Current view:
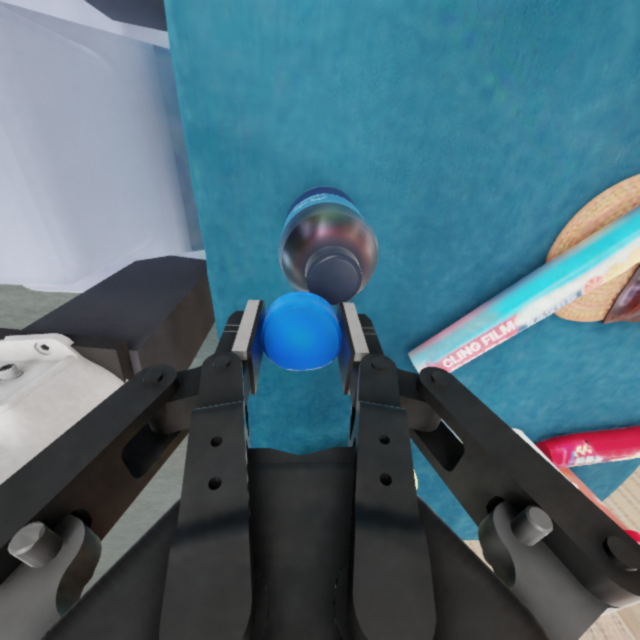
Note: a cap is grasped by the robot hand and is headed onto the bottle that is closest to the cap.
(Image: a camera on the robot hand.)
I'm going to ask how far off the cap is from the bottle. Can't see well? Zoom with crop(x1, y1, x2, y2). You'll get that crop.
crop(210, 220, 430, 440)
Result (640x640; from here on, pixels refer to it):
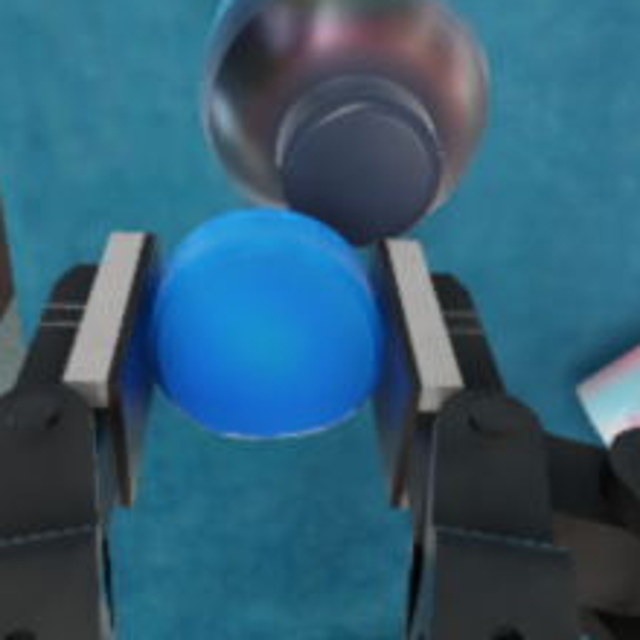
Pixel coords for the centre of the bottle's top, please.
(362,179)
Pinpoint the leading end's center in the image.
(265,311)
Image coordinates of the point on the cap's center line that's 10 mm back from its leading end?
(265,338)
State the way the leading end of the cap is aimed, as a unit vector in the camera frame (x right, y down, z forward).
[-0.06, -0.38, 0.92]
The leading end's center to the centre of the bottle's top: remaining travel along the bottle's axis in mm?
17.5 mm
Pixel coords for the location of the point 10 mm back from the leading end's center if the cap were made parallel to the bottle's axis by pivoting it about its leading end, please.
(264,347)
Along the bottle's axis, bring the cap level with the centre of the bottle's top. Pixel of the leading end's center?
(267,259)
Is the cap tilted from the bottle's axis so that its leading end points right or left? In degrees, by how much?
2 degrees left
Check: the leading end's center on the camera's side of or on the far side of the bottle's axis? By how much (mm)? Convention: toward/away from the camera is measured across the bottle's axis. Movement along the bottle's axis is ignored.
13.7 mm to the far side
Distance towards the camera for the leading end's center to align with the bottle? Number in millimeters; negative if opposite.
13.7
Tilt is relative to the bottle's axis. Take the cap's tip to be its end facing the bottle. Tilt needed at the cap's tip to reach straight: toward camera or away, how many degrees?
Toward, 8°
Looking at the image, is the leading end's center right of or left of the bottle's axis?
left
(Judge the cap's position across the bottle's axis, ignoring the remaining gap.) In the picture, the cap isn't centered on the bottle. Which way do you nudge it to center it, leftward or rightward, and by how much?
Rightward, 17.5 mm
